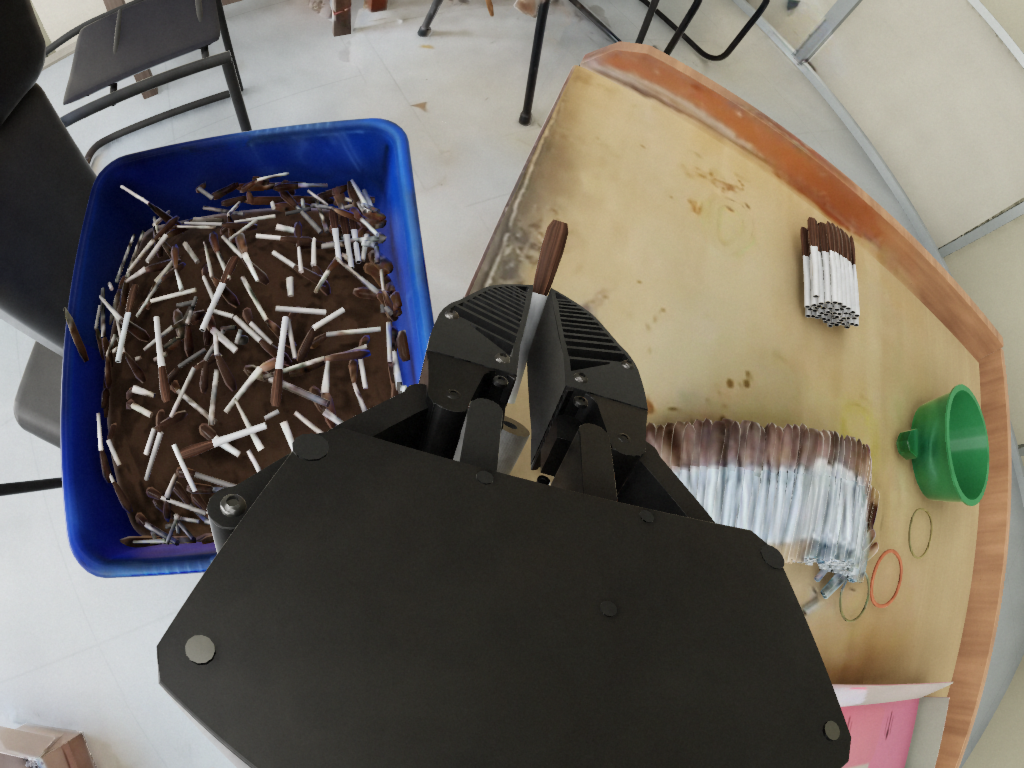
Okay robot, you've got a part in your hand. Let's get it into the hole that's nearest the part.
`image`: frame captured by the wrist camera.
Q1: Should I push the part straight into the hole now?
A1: No. Swing the part's tail end 10° right, pivoting on its leading end. Move the part 4.3 mm right and 4.0 mm away from the camera. Then push it straight in.
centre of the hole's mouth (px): x=510, y=425
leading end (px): x=508, y=401
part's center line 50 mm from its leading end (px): x=547, y=265
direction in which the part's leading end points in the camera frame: [-0.26, 0.93, 0.24]
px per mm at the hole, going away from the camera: 0.8
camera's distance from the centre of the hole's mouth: 18.3 cm
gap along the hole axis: 9.1 mm
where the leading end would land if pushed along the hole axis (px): x=498, y=423
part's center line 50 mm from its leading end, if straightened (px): x=570, y=274
